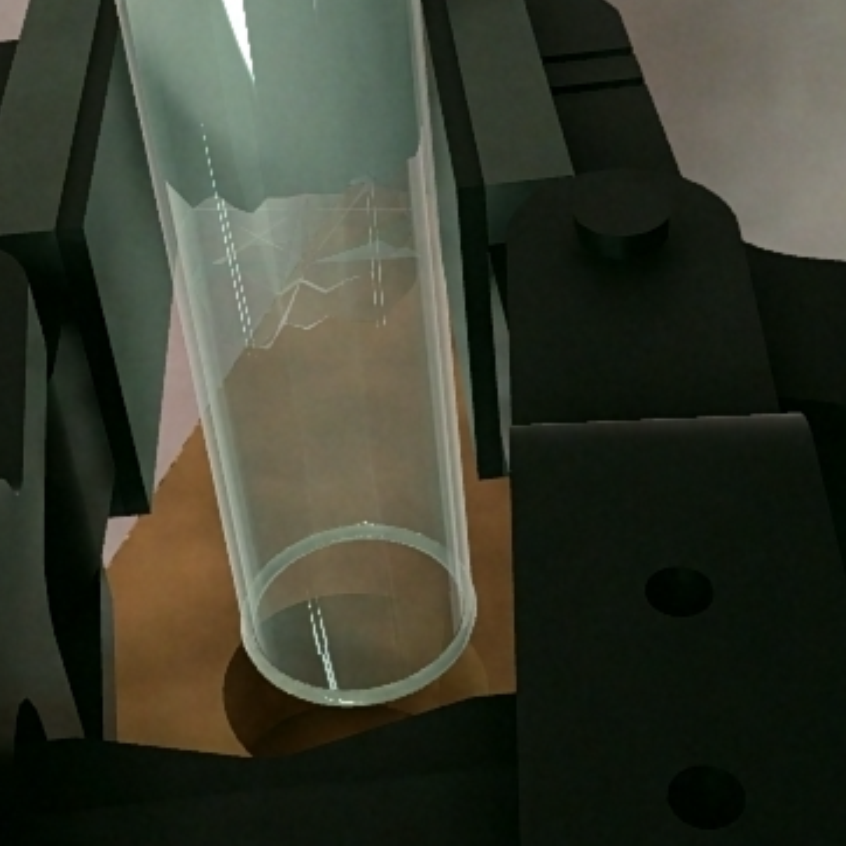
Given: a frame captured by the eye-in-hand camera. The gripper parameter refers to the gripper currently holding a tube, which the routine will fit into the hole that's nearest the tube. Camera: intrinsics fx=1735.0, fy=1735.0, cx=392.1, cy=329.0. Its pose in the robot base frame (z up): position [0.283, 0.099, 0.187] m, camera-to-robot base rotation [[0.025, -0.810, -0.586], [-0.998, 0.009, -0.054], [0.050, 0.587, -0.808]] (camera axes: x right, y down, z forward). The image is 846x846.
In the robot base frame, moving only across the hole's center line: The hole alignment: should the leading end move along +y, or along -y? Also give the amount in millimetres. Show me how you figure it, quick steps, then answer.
Move right ≈ -0.2 mm, along [0.00, -1.00, 0.05]
Move farther from the camera ≈ -1.9 mm, along [0.00, -0.05, -1.00]
y: -0.2 × -1.0 + -1.9 × -0.05 = 0.3 mm
Answer: +y, 0.3 mm
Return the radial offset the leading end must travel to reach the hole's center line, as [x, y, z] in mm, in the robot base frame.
[0.0, 0.3, 1.9]
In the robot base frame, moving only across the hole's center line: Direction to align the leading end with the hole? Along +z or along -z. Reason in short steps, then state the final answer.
Move right ≈ -0.2 mm, along [0.00, -1.00, 0.05]
Move farther from the camera ≈ -1.9 mm, along [0.00, -0.05, -1.00]
z: -0.2 × 0.05 + -1.9 × -1.0 = 1.9 mm
Answer: +z
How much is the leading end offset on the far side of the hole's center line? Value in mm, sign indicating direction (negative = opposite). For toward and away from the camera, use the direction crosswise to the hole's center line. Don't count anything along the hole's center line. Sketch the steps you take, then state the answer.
Leading end at x=359, y=617, hole at x=356, y=687
Gap along the axis ≈ 6.9 mm
Pushed straight in, it lands at x=358, y=671
Its miss has a component of 16.2 px farther from the camera
Scale that way ≈ 8.3 px/mm
Offset = 16.2 / 8.3 = 2.0 mm
Answer: 2.0
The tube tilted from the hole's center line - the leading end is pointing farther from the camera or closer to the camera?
Farther
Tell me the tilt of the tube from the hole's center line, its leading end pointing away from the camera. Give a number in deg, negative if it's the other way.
2
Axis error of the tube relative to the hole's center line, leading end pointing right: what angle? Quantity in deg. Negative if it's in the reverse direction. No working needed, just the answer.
6
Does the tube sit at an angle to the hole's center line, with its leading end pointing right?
Yes
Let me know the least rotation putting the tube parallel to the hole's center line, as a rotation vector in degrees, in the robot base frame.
[0, 1, -7]
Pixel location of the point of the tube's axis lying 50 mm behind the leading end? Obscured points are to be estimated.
x=288, y=131
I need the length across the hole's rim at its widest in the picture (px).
266 px
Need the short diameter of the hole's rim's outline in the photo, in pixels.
200 px
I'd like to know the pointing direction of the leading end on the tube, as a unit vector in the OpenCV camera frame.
[0.09, 0.79, 0.61]
